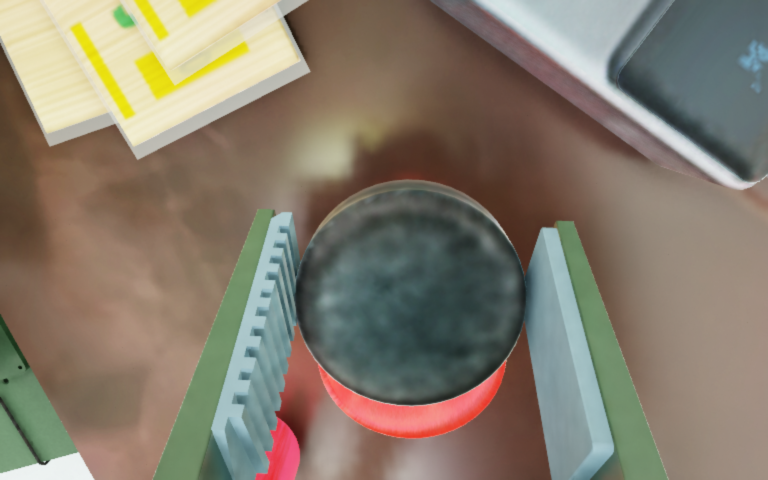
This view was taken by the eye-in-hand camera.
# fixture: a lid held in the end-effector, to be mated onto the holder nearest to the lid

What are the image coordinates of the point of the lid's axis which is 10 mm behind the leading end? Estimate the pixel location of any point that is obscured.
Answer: [409, 302]
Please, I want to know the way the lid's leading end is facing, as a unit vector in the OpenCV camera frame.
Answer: [0.04, -0.28, 0.96]
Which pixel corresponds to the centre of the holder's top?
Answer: [410, 359]
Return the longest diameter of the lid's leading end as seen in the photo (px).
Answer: 215 px
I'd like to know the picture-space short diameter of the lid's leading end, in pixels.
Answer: 200 px
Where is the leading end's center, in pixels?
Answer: [408, 286]
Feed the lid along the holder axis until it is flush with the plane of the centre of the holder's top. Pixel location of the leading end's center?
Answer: [408, 278]
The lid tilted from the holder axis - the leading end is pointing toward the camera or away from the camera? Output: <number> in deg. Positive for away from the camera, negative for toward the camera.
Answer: 1
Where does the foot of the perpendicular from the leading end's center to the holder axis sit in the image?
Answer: [411, 370]
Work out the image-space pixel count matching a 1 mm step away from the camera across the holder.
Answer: 3.3
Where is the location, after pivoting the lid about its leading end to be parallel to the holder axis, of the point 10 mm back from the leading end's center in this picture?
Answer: [409, 303]
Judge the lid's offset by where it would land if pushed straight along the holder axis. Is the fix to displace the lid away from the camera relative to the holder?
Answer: Yes
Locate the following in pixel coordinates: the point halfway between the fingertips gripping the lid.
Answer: [411, 256]
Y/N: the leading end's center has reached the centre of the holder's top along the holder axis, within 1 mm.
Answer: No
